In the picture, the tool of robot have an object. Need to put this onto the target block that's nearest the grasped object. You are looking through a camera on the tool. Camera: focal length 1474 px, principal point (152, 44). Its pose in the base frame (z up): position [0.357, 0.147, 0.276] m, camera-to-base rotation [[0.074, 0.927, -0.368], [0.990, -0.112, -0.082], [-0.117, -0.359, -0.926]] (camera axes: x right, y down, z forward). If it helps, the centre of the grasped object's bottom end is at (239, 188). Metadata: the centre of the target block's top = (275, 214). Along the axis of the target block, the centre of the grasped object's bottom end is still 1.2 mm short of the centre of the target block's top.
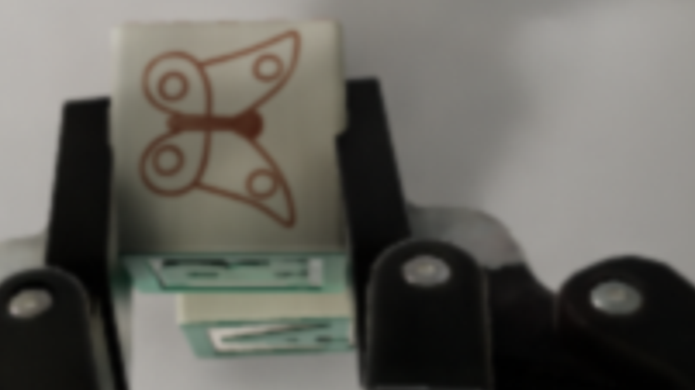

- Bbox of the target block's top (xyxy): [169, 106, 389, 326]
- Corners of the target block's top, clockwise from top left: (169, 118), (372, 106), (389, 317), (175, 326)
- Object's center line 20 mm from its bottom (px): (232, 153)
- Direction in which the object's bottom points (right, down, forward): [0.10, 0.33, 0.94]
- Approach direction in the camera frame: [0.12, 0.36, 0.93]
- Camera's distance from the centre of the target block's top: 21.3 cm
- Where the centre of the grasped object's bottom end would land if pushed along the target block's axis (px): (240, 191)

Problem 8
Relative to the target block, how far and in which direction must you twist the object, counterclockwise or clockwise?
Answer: Twist it 2° counterclockwise.

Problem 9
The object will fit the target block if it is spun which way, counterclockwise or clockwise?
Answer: counterclockwise

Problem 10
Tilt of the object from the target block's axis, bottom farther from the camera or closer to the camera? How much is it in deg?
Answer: 2° farther

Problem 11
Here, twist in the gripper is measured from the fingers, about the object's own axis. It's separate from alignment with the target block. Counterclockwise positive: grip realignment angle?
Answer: +4°

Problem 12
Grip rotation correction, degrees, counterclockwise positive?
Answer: +4°

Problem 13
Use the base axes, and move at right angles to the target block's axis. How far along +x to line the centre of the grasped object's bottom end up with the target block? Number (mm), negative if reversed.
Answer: 4.0

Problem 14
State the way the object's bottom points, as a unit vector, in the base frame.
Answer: [-0.04, -0.01, -1.00]

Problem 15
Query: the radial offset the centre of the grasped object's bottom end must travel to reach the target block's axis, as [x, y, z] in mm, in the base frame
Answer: [4.0, 4.7, 0.0]

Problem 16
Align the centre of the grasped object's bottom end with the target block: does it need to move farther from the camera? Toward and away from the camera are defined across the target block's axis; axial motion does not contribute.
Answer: No

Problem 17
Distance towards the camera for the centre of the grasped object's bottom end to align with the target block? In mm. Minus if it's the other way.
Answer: 4.4

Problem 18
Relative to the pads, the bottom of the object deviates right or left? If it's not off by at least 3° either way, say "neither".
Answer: neither

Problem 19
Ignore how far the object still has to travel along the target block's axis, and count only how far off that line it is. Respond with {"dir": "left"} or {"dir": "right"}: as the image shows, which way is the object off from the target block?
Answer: {"dir": "left"}
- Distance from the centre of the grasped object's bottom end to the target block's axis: 6.2 mm
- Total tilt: 2°
